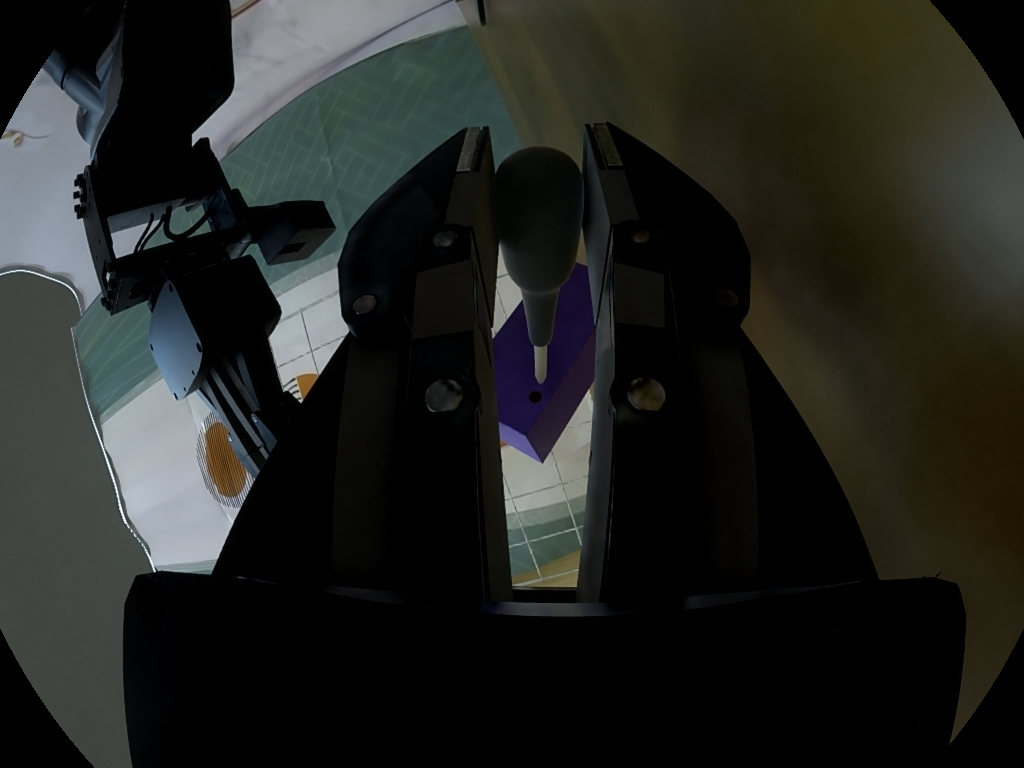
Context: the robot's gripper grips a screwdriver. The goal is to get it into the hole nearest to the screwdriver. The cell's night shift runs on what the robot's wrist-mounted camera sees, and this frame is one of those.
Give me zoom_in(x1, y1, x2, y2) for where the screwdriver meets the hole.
zoom_in(480, 320, 580, 420)
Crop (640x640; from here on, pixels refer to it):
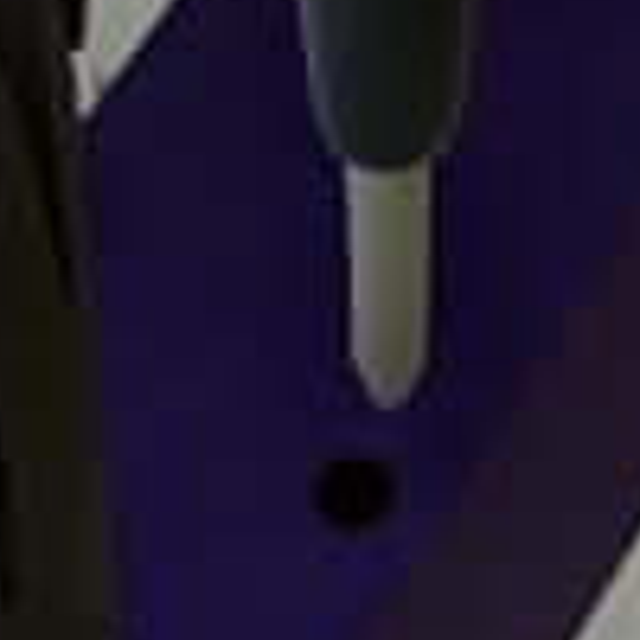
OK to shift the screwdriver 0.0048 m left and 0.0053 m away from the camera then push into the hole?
No. That move goes the wrong way. Tilt the screwdriver's rear end 9° left and 5° away from the camera, pivoting on its leading end. Shift the screwdriver 0.0048 m left and 0.0053 m toward the camera. Then guide it straight in.
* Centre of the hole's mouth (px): (354, 492)
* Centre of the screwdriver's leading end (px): (389, 391)
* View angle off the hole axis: 28°
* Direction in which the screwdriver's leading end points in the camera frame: [0.07, 0.44, 0.90]
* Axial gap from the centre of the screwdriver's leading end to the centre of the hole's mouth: 0.0017 m
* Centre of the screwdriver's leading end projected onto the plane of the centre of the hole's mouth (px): (394, 403)
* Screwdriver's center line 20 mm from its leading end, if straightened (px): (332, 242)
